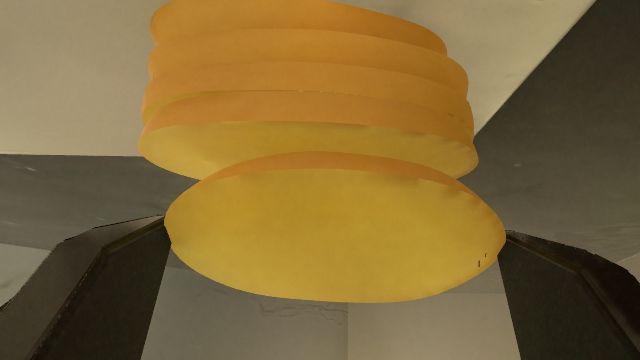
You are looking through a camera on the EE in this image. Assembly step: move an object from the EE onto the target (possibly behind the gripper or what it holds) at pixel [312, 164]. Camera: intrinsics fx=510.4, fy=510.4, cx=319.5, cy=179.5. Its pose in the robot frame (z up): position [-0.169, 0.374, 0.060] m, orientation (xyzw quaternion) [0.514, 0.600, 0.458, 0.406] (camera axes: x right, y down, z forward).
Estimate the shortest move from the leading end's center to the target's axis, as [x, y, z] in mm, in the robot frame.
[1.3, -5.0, 0.0]
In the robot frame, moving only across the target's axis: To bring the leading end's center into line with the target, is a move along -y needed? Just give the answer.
Yes
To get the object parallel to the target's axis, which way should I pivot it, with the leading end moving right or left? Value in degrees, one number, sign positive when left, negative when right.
0
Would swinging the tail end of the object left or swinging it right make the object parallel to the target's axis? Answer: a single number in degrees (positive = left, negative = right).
0
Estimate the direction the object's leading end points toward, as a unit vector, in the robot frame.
[0.40, 0.07, -0.91]
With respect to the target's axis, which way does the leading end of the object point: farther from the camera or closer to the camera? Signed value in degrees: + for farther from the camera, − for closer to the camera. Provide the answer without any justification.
24
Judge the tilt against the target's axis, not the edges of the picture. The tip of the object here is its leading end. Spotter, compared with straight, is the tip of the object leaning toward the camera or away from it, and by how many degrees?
Away from the camera, 24°
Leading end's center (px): (335, 224)
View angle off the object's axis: 57°
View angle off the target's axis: 74°
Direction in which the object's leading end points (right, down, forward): [0.02, -0.78, 0.62]
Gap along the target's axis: 13.4 mm
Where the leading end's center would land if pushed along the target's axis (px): (335, 164)
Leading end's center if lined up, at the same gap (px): (310, 225)
